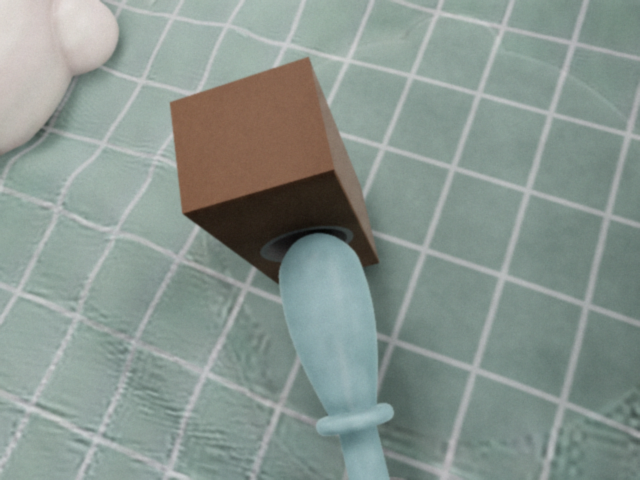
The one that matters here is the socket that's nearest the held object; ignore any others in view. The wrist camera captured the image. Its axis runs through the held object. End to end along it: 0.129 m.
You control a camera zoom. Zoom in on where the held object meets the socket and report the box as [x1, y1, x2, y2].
[130, 90, 520, 480]
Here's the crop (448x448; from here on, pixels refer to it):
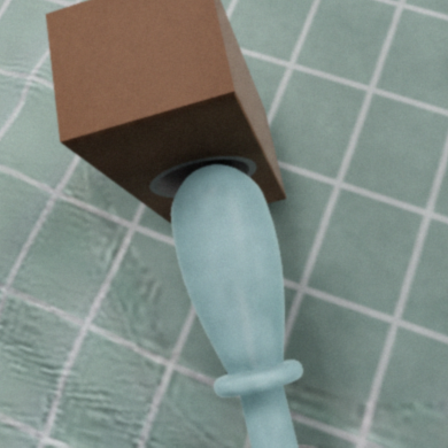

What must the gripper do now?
Tilt the held object's rear end 6 degrees toward the camera, pivoting on its leading end. Shift the held object 2.3 mm left and 16.8 mm away from the camera. Then slide it straight in.
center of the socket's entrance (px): (203,178)
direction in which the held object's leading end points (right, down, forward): [-0.22, -0.94, 0.25]
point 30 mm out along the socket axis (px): (219,261)
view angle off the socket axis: 70 degrees
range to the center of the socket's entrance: 21.3 cm
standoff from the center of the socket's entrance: 2.6 mm
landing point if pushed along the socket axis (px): (206,159)
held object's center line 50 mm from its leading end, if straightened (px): (239,322)
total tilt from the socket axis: 6 degrees
